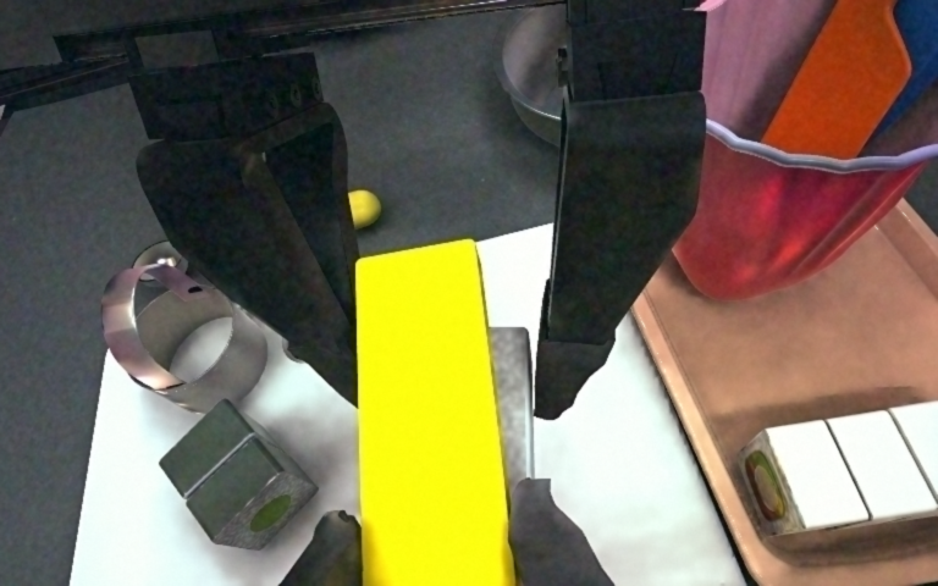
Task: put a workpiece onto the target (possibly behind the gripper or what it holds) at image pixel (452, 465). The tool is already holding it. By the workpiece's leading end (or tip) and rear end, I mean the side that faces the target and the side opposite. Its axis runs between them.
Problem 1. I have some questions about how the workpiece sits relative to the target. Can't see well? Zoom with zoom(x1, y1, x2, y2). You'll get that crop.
zoom(320, 66, 840, 586)
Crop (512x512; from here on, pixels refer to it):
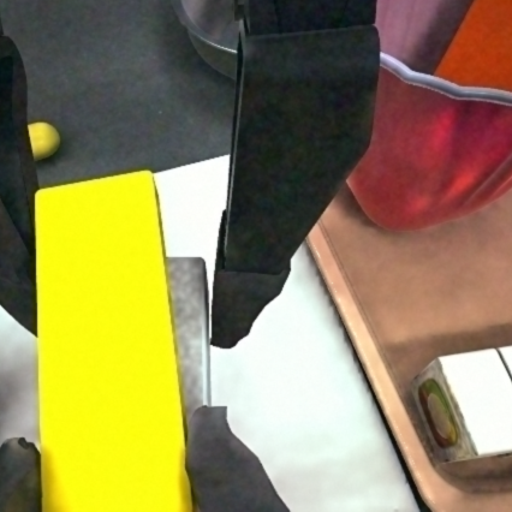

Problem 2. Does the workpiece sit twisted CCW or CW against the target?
It sits twisted 9° CCW.

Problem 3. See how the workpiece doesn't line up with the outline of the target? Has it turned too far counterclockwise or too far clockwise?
counterclockwise

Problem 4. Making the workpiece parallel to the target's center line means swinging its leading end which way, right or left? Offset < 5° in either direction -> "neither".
neither

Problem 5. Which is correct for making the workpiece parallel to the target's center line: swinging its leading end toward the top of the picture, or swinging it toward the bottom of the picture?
down

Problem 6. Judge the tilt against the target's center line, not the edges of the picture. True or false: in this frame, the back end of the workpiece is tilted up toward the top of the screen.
False

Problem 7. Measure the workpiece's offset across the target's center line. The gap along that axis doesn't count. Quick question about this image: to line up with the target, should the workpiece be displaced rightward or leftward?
It should be displaced leftward.

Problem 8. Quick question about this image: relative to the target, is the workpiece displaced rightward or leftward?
It's displaced rightward.

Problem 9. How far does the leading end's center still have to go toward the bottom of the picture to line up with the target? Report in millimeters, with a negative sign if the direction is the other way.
0
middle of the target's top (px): (130, 393)
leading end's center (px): (117, 369)
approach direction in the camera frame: [0.14, 0.49, 0.86]

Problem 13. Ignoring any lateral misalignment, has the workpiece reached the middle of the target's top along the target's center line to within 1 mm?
no
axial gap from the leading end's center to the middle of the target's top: 21 mm
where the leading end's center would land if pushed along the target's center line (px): (134, 393)
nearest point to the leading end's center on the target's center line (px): (113, 369)
